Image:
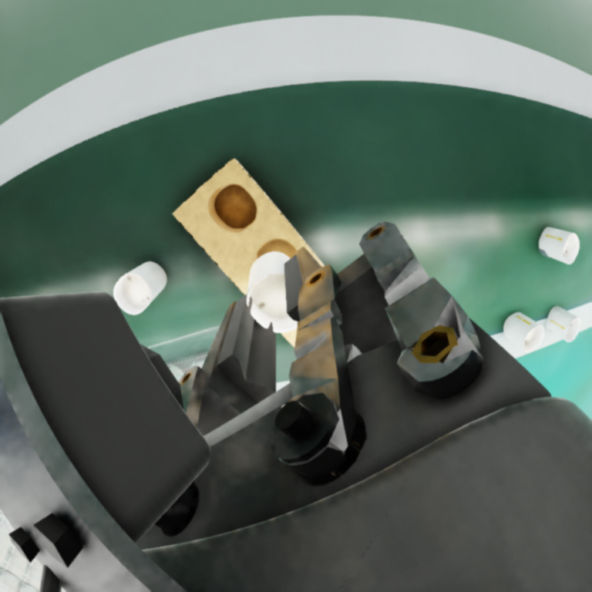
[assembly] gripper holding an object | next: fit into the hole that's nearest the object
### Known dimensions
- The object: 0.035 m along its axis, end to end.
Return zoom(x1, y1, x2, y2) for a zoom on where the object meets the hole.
zoom(220, 230, 320, 330)
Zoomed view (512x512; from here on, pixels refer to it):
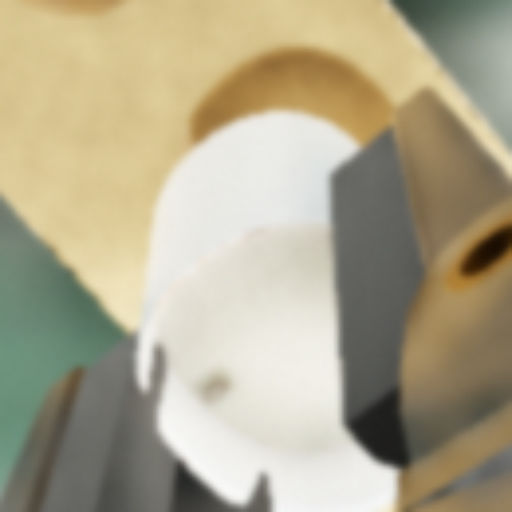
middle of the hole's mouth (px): [304, 170]
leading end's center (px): [289, 241]
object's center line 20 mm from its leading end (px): [300, 315]
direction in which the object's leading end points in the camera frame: [-0.11, -0.41, 0.90]
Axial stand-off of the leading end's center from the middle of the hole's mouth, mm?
Can't tell exactly when looking along the axis: roughly 19 to 40 mm. A side view would settle it.
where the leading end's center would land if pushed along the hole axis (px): [287, 174]
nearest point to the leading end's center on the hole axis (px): [310, 236]
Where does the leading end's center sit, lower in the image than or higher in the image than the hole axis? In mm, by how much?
0.5 mm lower
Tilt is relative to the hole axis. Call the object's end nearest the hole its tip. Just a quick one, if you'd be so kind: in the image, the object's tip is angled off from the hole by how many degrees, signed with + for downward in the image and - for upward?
-5°
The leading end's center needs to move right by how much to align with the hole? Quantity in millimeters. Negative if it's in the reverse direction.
+2.2
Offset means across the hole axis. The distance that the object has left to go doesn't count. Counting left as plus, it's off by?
2.2 mm
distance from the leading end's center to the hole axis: 2.3 mm
